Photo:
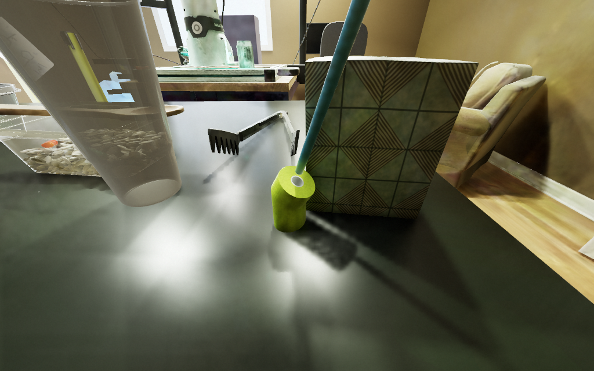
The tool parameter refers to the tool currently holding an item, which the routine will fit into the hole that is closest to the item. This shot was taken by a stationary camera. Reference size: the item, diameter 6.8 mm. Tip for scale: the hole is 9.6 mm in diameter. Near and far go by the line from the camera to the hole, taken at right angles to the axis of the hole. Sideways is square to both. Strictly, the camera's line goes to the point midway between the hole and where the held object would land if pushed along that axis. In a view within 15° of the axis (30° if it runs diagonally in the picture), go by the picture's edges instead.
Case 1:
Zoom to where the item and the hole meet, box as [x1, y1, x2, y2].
[250, 110, 350, 210]
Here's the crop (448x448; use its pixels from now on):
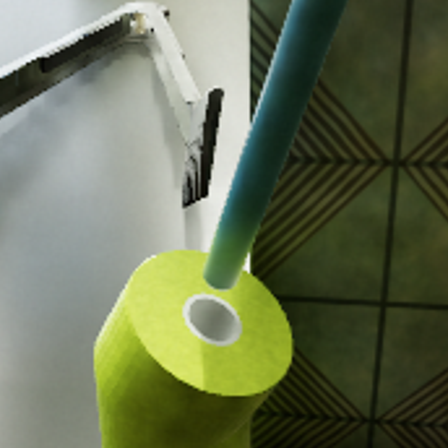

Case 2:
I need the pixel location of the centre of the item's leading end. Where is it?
(219, 278)

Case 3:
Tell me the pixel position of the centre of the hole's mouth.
(212, 319)

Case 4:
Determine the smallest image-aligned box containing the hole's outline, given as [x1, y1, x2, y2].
[188, 298, 236, 341]

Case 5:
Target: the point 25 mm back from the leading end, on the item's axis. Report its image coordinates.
(253, 183)

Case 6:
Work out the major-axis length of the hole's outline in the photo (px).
53

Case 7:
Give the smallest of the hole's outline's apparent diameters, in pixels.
37

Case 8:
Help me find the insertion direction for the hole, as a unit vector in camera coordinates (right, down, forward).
[-0.40, 0.57, 0.72]

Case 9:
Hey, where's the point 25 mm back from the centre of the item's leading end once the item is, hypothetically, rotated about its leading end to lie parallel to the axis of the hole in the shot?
(283, 182)

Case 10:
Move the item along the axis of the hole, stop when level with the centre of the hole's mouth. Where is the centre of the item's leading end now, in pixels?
(207, 295)

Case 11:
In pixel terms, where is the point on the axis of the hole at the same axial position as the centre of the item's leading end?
(224, 302)

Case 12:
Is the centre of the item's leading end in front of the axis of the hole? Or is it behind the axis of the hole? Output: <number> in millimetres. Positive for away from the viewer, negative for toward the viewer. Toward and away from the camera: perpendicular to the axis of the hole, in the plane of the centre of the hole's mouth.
4

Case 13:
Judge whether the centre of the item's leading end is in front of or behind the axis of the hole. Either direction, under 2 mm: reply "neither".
Behind

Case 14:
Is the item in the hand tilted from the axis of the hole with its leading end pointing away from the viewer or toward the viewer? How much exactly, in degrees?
9° away

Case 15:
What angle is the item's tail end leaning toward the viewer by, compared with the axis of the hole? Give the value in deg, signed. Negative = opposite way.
9

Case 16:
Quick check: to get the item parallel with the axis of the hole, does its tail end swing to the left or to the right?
Right

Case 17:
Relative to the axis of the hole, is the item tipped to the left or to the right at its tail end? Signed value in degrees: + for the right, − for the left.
-9
